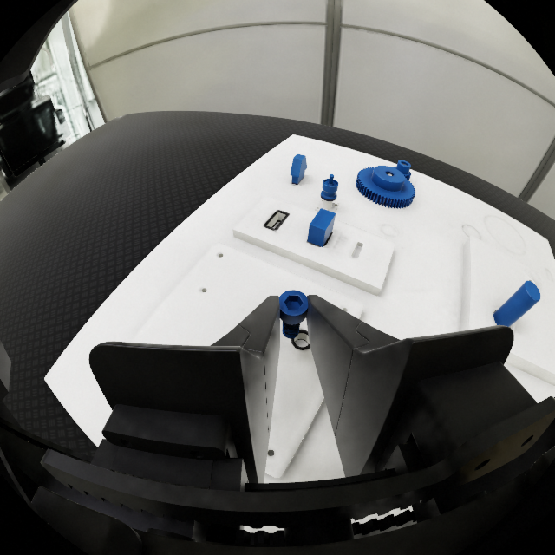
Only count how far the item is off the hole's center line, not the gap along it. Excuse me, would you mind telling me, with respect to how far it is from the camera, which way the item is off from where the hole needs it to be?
Too near the camera
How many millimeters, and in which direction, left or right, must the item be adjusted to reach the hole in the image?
6.7 mm, right
